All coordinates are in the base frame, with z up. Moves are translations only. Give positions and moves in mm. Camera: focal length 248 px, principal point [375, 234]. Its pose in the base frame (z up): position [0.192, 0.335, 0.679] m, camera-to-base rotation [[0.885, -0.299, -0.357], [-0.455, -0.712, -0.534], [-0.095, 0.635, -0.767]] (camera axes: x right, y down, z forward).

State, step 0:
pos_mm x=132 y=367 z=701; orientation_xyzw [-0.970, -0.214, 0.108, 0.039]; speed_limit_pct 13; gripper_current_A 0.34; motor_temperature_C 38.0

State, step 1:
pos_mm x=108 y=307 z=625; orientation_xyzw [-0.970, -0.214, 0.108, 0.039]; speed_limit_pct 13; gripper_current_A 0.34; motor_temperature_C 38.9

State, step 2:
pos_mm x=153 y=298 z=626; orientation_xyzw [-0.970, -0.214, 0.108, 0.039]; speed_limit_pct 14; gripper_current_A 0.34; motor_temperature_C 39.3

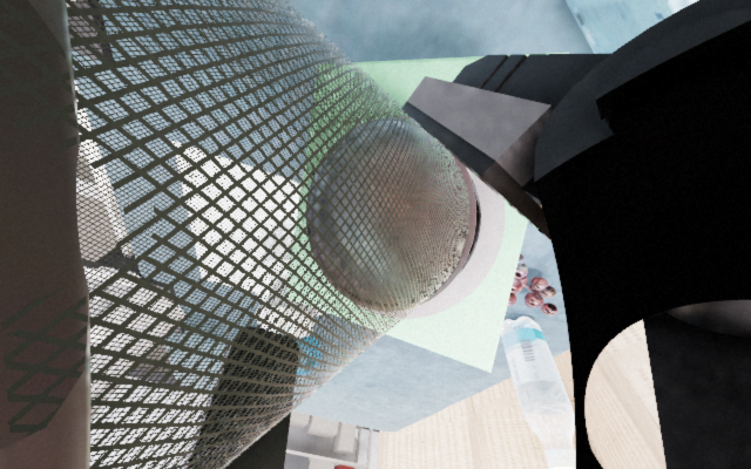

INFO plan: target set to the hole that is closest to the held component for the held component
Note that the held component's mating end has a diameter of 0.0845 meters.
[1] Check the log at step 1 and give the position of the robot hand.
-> x=108 y=307 z=625
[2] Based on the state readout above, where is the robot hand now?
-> x=153 y=298 z=626
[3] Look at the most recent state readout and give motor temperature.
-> 39.3 C
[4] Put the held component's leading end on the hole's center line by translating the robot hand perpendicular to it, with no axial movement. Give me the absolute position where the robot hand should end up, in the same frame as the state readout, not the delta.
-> x=154 y=297 z=627
